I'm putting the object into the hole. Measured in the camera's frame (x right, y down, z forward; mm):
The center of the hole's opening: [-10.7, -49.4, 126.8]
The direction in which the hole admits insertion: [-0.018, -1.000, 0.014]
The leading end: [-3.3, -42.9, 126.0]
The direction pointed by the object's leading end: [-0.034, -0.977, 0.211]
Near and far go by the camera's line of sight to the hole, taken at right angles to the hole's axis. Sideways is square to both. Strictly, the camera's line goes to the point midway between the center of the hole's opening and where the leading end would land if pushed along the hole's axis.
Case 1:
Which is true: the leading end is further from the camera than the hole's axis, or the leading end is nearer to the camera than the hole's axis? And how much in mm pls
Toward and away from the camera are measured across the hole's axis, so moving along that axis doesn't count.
1.0 mm nearer
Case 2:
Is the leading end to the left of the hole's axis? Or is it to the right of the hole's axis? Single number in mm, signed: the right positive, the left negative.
7.3
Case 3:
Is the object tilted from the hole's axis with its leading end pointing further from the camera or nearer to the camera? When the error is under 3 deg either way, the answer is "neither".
Further
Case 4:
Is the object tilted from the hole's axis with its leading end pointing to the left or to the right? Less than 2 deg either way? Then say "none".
none
